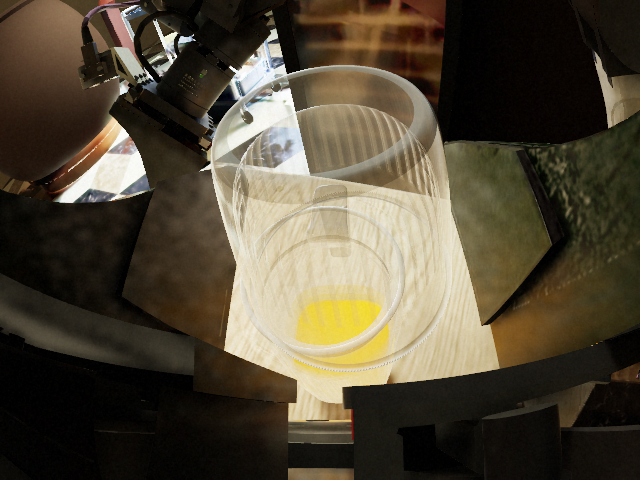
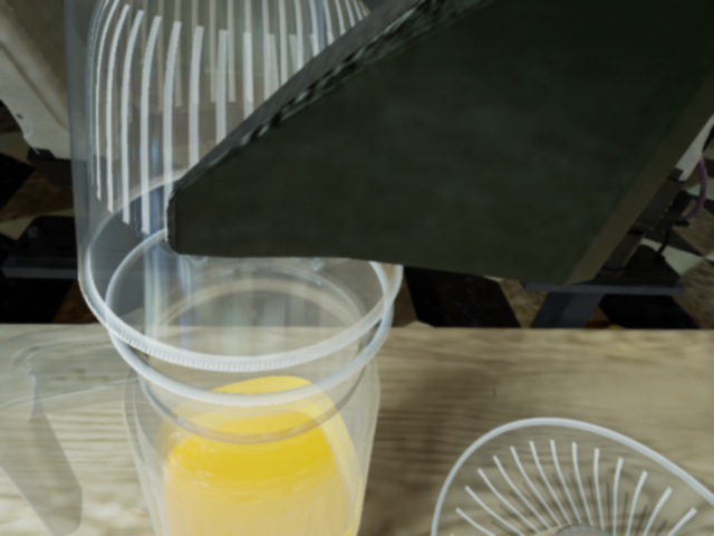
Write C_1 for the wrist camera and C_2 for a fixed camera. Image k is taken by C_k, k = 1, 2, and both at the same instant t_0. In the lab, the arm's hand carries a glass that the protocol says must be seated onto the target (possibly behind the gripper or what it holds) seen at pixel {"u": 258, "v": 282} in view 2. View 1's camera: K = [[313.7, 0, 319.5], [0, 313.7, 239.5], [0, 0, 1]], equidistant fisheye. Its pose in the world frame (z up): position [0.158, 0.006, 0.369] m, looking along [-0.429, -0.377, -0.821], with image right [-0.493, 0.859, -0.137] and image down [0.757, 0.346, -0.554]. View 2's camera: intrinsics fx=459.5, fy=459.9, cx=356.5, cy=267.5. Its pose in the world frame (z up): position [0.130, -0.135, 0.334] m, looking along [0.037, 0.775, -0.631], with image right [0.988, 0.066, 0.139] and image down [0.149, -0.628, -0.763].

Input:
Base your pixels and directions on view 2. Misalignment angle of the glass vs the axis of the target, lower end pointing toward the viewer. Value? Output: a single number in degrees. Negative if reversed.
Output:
-2
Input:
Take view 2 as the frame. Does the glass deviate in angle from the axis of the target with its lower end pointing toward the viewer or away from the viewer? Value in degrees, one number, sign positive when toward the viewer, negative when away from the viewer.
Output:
-2
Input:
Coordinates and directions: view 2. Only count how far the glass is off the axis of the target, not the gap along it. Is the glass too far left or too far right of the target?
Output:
left
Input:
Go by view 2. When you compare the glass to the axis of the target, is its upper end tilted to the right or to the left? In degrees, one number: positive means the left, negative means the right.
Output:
1
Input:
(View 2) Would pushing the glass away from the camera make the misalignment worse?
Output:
Yes
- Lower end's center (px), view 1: (348, 270)
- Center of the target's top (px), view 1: (319, 270)
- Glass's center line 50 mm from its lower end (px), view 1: (333, 189)
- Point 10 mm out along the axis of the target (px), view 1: (316, 259)
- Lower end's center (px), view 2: (252, 246)
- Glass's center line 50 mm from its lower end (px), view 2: (248, 70)
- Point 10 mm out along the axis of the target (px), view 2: (258, 253)
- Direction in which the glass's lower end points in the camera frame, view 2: [-0.13, 0.74, 0.66]
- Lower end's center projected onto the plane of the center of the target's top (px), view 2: (252, 253)
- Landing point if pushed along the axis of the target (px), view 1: (349, 272)
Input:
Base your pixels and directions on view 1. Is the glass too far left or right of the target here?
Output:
right
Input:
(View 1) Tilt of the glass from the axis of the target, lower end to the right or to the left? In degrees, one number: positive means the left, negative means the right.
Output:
-1
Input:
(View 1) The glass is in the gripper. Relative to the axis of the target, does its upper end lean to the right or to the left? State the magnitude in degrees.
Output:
Left, 1°
